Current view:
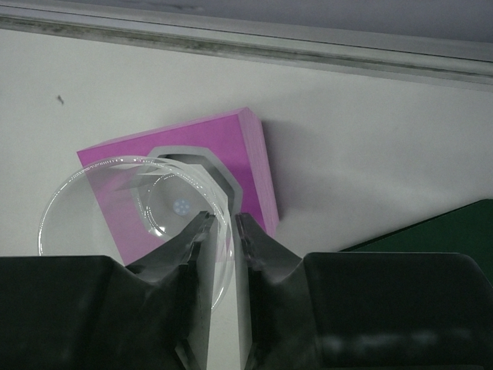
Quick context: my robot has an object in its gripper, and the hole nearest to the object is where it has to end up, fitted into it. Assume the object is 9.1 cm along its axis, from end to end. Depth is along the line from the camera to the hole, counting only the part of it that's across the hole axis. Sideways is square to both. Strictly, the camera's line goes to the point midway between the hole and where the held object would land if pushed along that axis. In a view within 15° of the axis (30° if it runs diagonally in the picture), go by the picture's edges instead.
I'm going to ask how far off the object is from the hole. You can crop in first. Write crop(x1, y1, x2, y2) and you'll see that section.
crop(10, 80, 270, 340)
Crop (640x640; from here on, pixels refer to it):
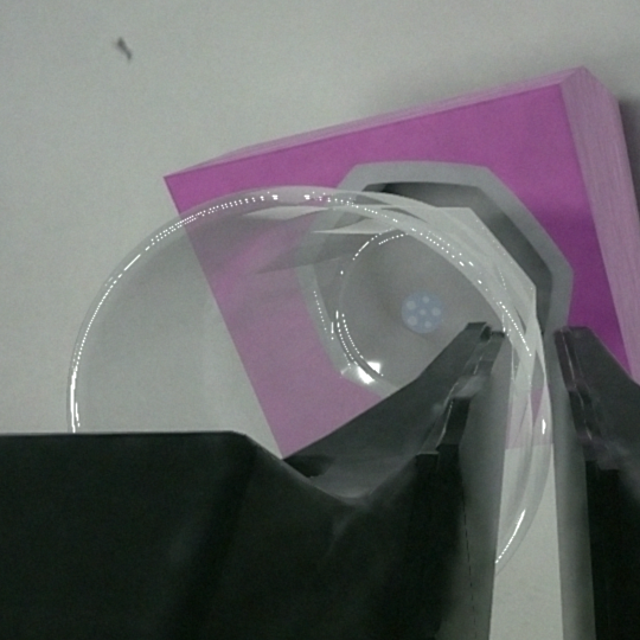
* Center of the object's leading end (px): [423, 311]
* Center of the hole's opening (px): [432, 296]
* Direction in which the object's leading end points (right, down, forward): [0.01, -0.16, 0.99]
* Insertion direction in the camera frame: [0.15, -0.34, 0.93]
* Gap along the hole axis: 8.9 mm
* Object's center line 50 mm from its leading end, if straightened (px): [349, 400]
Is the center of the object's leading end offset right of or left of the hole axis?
Right
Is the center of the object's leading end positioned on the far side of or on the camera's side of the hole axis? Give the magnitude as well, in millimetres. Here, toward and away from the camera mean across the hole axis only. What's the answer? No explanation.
Far side, 0.4 mm
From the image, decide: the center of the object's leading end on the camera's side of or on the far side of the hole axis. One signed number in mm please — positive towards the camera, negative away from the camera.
-0.4
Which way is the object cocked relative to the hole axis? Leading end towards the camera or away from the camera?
Away
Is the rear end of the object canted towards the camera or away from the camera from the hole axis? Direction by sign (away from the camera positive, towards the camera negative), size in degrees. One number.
-13
